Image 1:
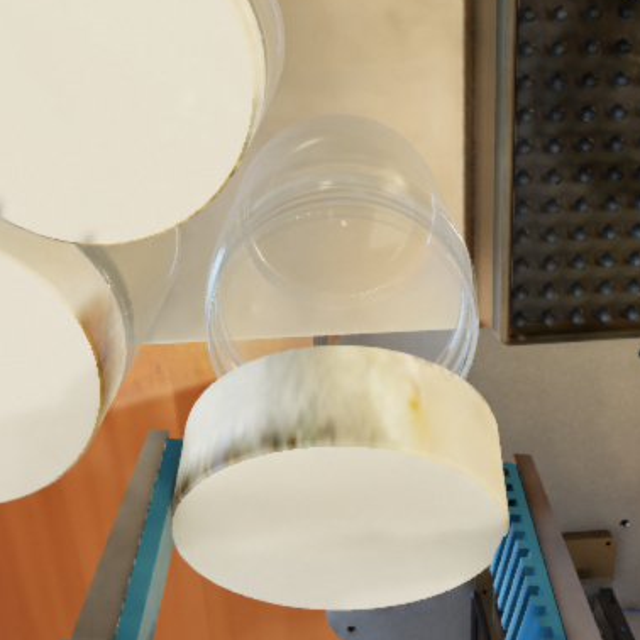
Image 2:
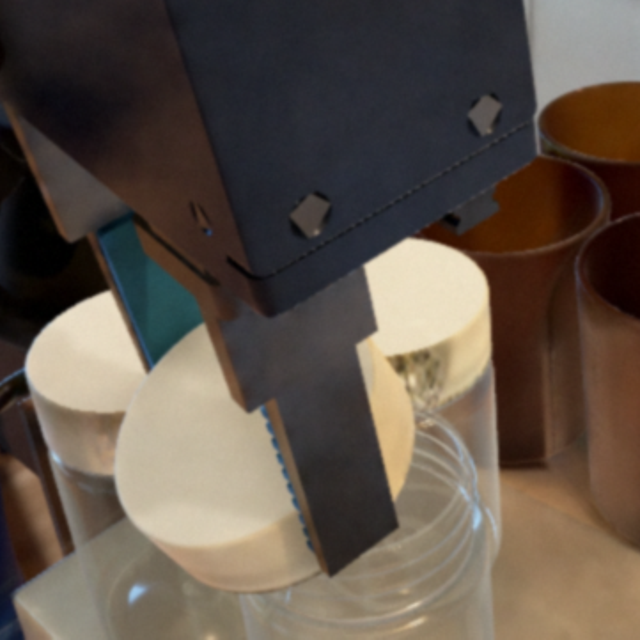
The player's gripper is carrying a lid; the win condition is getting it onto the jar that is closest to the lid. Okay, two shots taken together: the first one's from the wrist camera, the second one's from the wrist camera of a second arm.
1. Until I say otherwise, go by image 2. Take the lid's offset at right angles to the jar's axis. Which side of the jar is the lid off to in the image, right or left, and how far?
Left, 14.2 mm

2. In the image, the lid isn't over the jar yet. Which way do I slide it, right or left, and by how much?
Right, 14.2 mm

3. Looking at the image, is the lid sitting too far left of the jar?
Yes

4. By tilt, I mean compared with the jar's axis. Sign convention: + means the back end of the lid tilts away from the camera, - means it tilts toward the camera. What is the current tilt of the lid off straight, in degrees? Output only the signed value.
-12

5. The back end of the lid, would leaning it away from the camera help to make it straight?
Yes

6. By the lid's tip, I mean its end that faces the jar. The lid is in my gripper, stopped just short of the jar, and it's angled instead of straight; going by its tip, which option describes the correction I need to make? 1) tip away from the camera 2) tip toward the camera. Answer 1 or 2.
2

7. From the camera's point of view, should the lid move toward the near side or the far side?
Toward the far side.

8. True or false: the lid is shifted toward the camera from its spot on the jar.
True

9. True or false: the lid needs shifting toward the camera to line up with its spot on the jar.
False

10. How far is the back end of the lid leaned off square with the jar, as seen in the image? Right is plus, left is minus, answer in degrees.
-21°
